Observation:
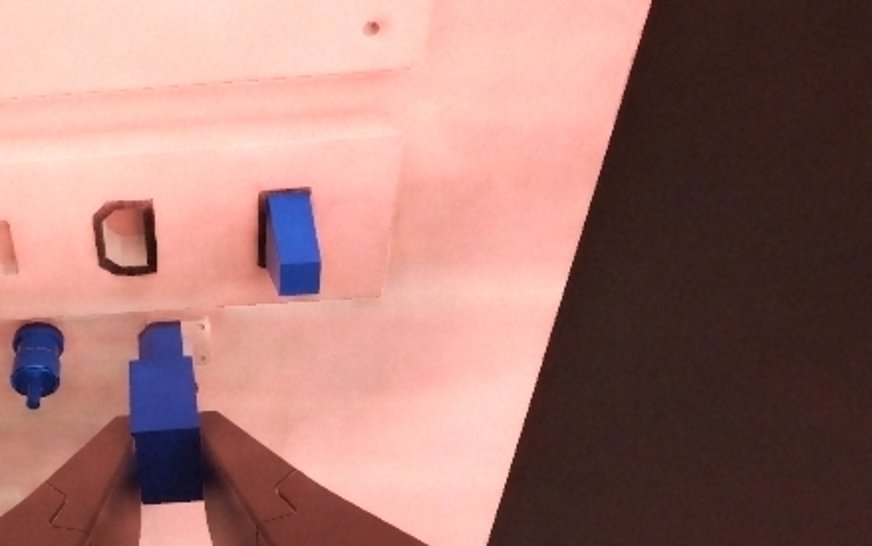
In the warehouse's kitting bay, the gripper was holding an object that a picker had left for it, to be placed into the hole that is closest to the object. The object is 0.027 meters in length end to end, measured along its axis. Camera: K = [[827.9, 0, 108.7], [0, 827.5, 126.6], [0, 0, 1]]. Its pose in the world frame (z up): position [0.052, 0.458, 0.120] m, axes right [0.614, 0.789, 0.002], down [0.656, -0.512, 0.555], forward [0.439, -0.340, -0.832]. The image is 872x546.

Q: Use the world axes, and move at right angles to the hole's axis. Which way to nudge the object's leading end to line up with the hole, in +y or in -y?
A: -y
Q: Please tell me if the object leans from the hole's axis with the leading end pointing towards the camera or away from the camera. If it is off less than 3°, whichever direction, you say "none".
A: none
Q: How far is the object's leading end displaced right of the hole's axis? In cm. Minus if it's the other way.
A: 0.70
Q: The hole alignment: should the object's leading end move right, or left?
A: Left
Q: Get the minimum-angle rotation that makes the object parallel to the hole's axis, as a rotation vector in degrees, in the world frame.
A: [1, 1, 0]
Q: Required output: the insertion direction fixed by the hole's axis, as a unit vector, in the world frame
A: [0.00, 0.00, -1.00]
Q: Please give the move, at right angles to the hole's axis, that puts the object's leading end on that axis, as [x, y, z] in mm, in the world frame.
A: [-6.8, -3.8, 0.0]
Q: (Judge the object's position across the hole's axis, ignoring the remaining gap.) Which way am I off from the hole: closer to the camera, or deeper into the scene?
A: Deeper into the scene.
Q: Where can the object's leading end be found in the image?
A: [161, 352]
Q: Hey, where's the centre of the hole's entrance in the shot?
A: [124, 239]
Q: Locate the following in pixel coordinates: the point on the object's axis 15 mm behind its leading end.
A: [165, 412]
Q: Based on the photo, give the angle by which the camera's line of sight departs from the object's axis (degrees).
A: 48
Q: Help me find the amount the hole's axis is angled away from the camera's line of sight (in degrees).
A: 41
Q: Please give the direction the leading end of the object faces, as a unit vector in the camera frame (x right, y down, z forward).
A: [0.00, -0.54, 0.84]
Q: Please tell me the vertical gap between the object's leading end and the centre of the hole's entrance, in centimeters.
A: 3.12
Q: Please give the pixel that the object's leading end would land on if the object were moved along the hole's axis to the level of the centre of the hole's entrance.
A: [154, 249]
